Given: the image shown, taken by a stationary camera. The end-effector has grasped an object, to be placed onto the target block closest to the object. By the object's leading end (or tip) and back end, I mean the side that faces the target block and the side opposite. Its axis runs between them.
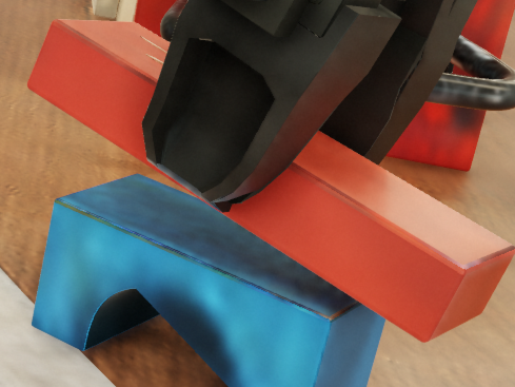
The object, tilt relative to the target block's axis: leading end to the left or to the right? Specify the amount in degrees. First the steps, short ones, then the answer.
Leading end at x=246, y=199
10 mm back along its center line: x=269, y=150
If it were straight, that would be at x=258, y=147
The difference has a component of 11.1 px to the right
At about 5.61 px/mm, that's 11.1 / 5.61 = 2.0 mm
Its back end leans asin(2.0 / 10) = 12° that way, so its leading end points to the left
Final answer: Left, 12 deg

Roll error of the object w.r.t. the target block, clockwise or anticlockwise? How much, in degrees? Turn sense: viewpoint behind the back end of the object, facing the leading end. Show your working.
Across its leading end, its midline runs from x=66, y=85 to x=454, y=330
Matched to the target block, that would run from x=65, y=85 to x=455, y=330
So it's rolled about 1° clockwise
Final answer: Clockwise, 1 deg

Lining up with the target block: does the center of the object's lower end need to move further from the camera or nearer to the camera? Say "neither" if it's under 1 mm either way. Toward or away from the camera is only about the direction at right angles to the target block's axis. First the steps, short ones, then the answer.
Leading end at x=246, y=199, target block at x=224, y=238
Gap along the axis ≈ 9.8 mm
Pushed straight on, it lands at x=234, y=248
Its miss has a component of 7.6 px nearer to the camera
Scale that way ≈ 1.92 px/mm
Offset = 7.6 / 1.92 = 4.0 mm
Final answer: Further

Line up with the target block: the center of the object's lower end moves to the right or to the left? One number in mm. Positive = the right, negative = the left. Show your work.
Leading end at x=246, y=199, target block at x=224, y=238
Gap along the axis ≈ 9.8 mm
Pushed straight on, it lands at x=234, y=248
Its miss has a component of 12.0 px to the right
Scale that way ≈ 5.42 px/mm
Offset = 12.0 / 5.42 = 2.2 mm
Final answer: -2.2

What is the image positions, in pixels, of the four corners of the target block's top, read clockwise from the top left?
x=51, y=197, x=136, y=171, x=400, y=279, x=332, y=320

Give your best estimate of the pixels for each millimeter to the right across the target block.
5.4

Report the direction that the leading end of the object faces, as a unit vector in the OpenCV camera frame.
[-0.39, 0.86, 0.33]

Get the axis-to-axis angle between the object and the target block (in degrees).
11 deg
